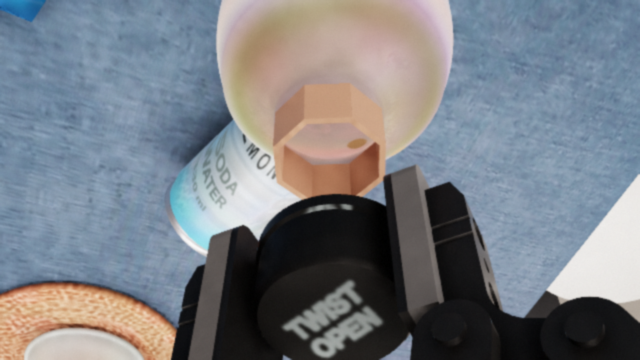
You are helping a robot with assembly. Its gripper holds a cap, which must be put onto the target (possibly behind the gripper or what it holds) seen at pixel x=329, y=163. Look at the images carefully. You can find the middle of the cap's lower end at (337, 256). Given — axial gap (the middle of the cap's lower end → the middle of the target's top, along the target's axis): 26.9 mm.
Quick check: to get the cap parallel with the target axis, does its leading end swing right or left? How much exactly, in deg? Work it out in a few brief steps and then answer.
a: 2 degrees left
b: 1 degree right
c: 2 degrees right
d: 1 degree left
Leading end at (337, 256)
10 mm back along its center line: (337, 291)
If it were straight, that would be at (338, 293)
The difference has a component of 1.4 px left
At about 5.14 px/mm, that's 1.4 / 5.14 = 0.3 mm
Its back end leans asin(0.3 / 10) = 2° that way, so its leading end points right
So: a

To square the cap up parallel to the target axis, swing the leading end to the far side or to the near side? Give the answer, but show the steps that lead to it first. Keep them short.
Leading end at (337, 256)
10 mm back along its center line: (337, 291)
If it were straight, that would be at (338, 293)
The difference has a component of 1.4 px to the near side
At about 3.43 px/mm, that's 1.4 / 3.43 = 0.4 mm
Its back end leans asin(0.4 / 10) = 2° that way, so its leading end points to the far side
So: near side

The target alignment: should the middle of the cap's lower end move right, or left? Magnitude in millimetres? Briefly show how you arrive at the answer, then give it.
Leading end at (337, 256), target at (329, 163)
Gap along the axis ≈ 26.9 mm
Pushed straight on, it lands at (334, 172)
Its miss has a component of 4.4 px right
Scale that way ≈ 4.33 px/mm
Offset = 4.4 / 4.33 = 1.0 mm
So: left, 1.0 mm

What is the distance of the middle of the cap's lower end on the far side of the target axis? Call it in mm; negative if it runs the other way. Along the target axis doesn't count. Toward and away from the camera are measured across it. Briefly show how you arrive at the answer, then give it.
Leading end at (337, 256), target at (329, 163)
Gap along the axis ≈ 26.9 mm
Pushed straight on, it lands at (334, 172)
Its miss has a component of 9.4 px to the far side
Scale that way ≈ 3.35 px/mm
Offset = 9.4 / 3.35 = 2.8 mm
So: +2.8

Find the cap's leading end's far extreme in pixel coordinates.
(338, 310)

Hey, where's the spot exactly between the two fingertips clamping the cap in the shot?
(331, 250)

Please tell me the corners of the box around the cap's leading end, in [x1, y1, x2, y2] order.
[257, 193, 417, 310]

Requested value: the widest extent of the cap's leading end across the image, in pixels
160 px

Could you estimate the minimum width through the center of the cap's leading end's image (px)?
116 px

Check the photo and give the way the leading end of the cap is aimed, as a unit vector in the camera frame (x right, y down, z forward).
[0.02, -0.61, 0.79]

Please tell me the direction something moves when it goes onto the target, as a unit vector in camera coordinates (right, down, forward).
[-0.01, -0.65, 0.76]

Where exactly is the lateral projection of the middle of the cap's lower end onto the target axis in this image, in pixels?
(332, 246)
